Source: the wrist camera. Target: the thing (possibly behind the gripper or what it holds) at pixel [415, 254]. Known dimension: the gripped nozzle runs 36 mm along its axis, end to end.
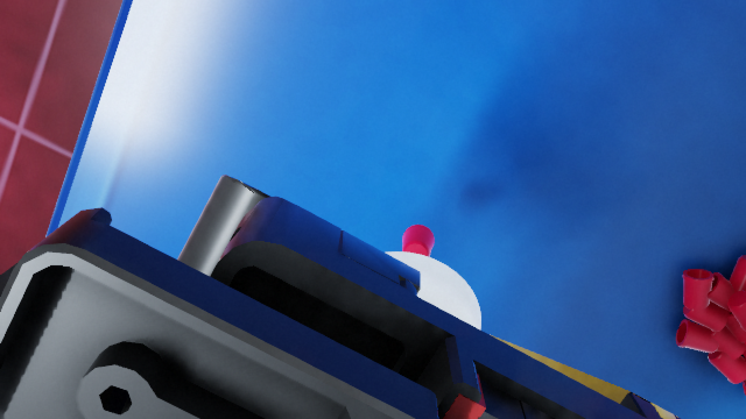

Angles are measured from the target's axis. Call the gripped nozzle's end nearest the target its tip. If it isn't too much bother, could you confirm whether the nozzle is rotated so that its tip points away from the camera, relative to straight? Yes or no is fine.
No
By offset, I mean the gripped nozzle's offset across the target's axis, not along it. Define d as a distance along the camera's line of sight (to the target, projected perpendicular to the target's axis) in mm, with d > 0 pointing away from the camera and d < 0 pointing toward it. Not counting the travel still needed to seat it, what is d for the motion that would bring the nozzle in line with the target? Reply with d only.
2.2
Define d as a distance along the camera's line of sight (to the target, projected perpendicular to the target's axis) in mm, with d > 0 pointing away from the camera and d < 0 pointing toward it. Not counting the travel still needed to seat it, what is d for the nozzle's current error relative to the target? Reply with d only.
-2.2
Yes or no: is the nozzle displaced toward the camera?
Yes
